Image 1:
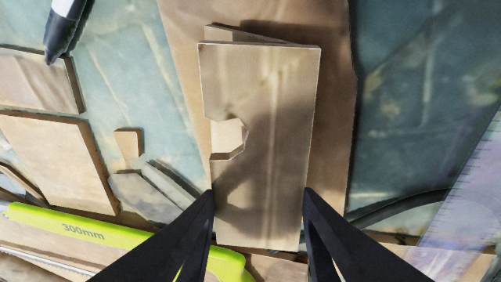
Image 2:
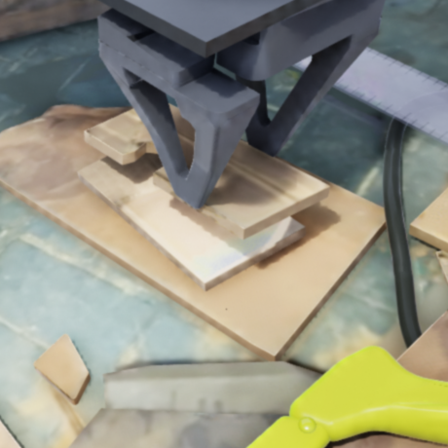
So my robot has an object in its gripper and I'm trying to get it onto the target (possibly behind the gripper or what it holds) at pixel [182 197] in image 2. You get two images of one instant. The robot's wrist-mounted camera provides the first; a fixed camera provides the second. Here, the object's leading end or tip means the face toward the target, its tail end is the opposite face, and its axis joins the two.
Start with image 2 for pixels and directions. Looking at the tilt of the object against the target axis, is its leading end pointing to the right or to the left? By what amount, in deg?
left, 5°
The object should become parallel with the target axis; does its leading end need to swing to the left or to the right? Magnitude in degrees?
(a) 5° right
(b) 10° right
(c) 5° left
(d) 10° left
a
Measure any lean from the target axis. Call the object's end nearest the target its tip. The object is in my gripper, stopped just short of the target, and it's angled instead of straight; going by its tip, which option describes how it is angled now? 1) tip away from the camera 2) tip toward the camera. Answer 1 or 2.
2
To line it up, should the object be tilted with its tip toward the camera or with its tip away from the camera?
Tilt it 11° with its tip away from the camera.
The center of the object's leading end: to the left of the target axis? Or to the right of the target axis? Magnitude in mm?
right, 8 mm
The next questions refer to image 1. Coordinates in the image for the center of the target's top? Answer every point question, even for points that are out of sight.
(254, 130)
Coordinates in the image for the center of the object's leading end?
(258, 161)
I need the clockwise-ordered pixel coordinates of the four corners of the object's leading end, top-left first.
(200, 41), (318, 40), (297, 241), (219, 239)
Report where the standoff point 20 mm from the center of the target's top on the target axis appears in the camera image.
(246, 149)
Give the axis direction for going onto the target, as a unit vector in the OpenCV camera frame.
[0.22, -0.50, 0.84]
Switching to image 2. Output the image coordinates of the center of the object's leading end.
(196, 167)
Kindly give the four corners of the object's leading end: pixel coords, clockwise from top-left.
(84, 141), (154, 106), (327, 196), (250, 245)
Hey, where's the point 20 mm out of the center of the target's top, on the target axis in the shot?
(178, 168)
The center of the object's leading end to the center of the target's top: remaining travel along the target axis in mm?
20 mm
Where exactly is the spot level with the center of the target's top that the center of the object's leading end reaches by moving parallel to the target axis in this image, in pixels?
(200, 196)
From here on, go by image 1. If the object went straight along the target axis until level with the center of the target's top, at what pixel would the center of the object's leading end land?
(264, 140)
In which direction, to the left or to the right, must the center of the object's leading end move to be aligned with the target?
left
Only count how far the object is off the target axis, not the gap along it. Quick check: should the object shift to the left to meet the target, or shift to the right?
It should shift to the left.
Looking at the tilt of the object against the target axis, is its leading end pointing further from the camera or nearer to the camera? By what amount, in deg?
further, 8°
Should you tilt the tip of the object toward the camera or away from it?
toward
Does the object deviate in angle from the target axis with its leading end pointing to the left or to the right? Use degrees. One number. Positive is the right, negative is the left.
-8
